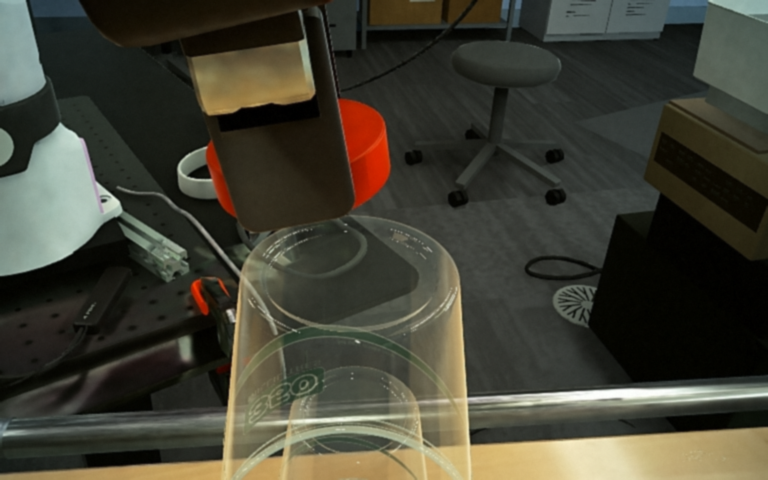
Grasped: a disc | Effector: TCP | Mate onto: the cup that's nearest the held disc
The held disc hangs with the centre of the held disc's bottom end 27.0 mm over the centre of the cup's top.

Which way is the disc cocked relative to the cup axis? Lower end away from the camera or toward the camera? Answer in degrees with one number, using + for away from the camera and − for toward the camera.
2
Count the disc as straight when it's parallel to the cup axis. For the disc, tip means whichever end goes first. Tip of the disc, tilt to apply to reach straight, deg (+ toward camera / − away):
2°
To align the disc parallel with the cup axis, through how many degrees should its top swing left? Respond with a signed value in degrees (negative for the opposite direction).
-9
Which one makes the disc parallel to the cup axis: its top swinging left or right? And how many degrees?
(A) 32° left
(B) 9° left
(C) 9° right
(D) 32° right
C
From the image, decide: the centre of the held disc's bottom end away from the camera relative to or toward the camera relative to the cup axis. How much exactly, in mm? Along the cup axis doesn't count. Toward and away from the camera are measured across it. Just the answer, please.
toward, 1.2 mm
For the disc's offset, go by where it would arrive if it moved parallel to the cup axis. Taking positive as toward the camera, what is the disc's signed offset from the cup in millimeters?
+1.2 mm
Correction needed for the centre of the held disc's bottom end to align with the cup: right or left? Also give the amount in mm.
right, 10.2 mm
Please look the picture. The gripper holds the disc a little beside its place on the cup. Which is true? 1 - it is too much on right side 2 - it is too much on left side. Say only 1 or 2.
2
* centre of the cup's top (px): [350, 276]
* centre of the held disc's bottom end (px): [304, 177]
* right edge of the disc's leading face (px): [390, 165]
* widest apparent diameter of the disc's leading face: 175 px
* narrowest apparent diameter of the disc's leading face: 84 px
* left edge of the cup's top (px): [262, 277]
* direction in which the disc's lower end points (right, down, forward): [0.12, 0.81, 0.57]
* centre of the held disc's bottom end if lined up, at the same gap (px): [352, 175]
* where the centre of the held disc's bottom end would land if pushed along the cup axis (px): [307, 280]
